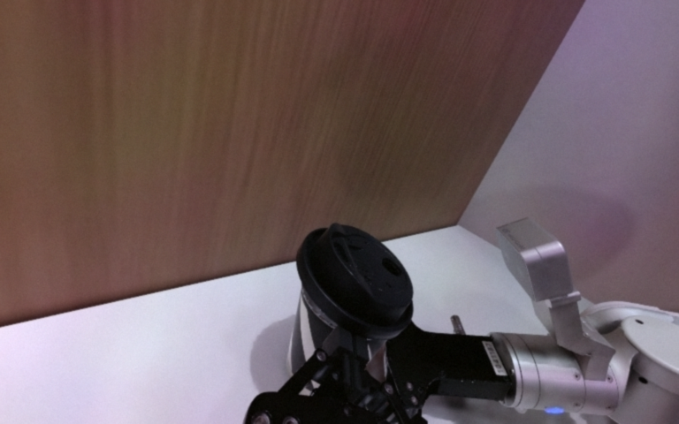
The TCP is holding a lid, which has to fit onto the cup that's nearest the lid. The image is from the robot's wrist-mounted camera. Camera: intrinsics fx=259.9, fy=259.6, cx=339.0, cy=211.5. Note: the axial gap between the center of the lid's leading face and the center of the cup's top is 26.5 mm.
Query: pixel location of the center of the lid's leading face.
(353, 279)

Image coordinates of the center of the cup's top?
(353, 292)

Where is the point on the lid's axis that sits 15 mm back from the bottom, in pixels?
(365, 265)

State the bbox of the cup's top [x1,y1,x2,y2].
[301, 258, 403, 338]

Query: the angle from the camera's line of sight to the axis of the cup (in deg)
54

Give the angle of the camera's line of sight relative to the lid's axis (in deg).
56

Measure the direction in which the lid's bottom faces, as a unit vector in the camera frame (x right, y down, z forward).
[-0.51, 0.76, 0.40]

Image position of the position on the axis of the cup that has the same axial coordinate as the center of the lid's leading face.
(365, 266)

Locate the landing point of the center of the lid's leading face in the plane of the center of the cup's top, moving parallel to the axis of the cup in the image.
(341, 307)

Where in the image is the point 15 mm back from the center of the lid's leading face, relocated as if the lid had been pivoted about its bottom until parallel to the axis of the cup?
(361, 262)

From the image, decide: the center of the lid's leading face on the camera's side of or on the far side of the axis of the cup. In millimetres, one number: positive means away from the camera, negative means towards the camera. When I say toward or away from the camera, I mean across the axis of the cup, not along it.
-23.2

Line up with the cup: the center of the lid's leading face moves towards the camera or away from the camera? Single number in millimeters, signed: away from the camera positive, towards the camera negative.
23.2
